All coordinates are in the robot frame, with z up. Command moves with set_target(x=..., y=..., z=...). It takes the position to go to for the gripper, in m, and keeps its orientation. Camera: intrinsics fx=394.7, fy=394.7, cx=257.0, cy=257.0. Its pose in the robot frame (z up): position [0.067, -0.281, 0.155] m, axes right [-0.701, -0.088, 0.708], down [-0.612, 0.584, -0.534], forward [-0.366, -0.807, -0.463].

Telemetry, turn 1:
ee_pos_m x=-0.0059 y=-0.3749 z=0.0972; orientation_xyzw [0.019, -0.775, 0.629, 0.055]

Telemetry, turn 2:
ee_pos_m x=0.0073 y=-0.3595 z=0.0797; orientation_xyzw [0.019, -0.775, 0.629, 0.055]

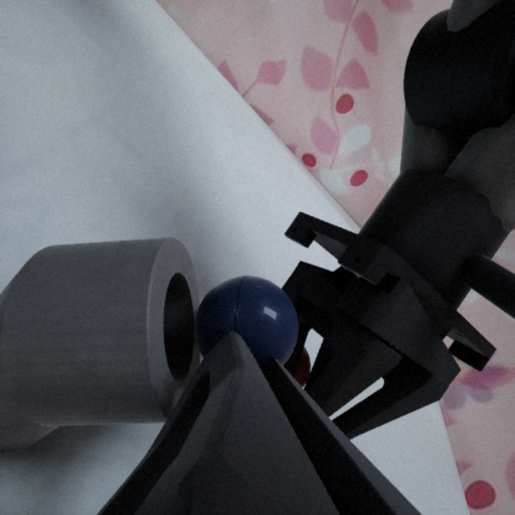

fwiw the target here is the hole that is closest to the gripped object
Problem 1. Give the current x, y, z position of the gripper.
x=0.0073 y=-0.3595 z=0.0797

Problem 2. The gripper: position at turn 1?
x=-0.0059 y=-0.3749 z=0.0972
